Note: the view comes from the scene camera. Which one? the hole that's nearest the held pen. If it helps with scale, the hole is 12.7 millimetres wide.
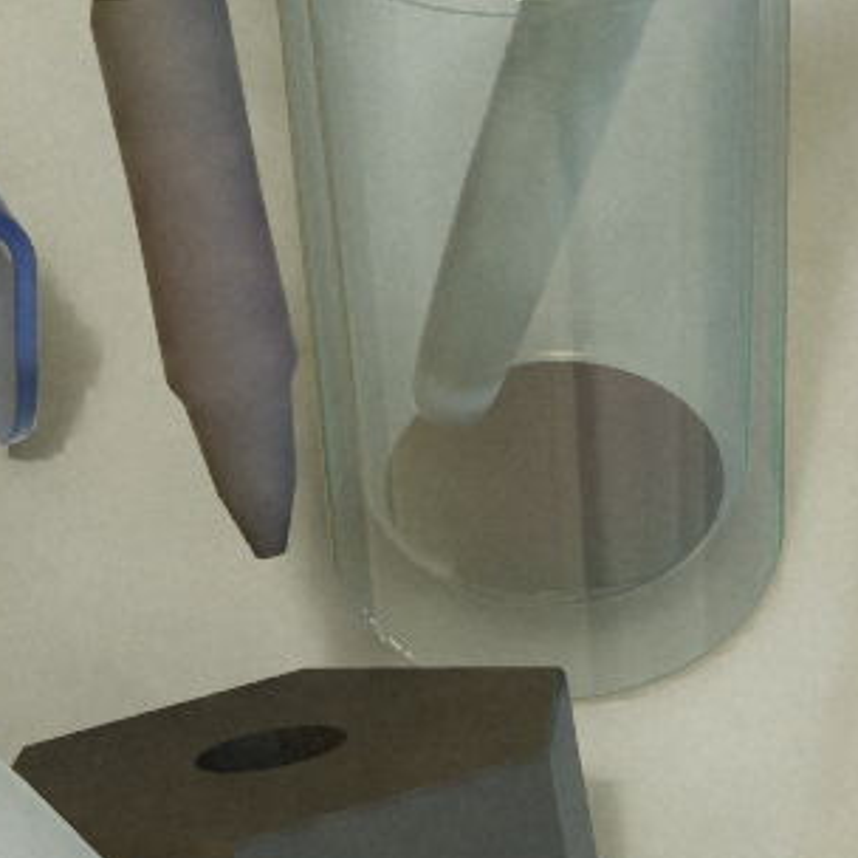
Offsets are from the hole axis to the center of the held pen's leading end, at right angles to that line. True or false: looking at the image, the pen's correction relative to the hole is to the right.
False
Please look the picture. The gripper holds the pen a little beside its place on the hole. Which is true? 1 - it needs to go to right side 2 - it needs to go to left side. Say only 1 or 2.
2
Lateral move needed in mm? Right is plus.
-3.0 mm
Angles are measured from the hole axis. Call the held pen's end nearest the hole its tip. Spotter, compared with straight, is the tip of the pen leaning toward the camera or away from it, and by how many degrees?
Away from the camera, 3°
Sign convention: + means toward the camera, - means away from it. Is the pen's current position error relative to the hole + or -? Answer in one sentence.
The error is -.
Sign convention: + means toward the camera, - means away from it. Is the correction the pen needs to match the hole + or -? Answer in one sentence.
The correction is +.
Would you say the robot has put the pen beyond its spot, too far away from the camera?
Yes
